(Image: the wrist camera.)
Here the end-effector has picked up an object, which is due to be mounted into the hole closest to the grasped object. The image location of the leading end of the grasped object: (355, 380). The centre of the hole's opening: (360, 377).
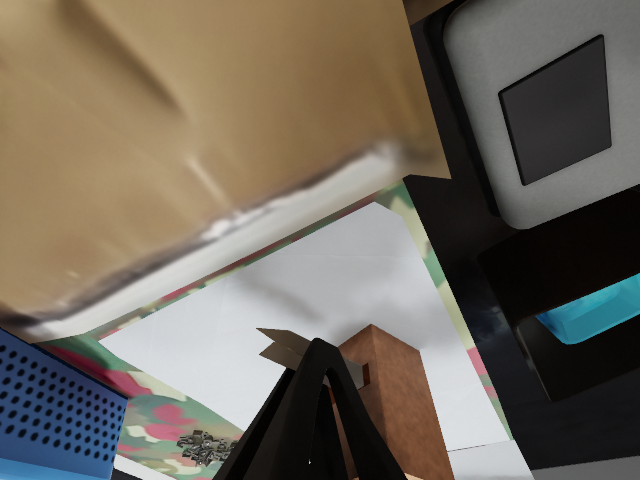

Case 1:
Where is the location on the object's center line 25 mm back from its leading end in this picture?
(315, 362)
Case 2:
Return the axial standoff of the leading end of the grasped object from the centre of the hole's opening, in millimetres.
6.7
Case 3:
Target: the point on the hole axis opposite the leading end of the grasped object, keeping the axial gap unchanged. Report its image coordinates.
(351, 373)
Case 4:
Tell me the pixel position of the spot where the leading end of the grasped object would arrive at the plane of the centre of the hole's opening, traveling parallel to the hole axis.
(364, 385)
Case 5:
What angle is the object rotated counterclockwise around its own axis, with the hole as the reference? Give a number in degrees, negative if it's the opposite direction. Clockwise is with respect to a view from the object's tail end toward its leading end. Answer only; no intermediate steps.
0
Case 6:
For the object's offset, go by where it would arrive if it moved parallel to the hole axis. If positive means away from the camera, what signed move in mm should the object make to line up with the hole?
+5.0 mm
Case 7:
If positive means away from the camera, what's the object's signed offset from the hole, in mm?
-5.0 mm
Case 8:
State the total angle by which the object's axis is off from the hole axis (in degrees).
0
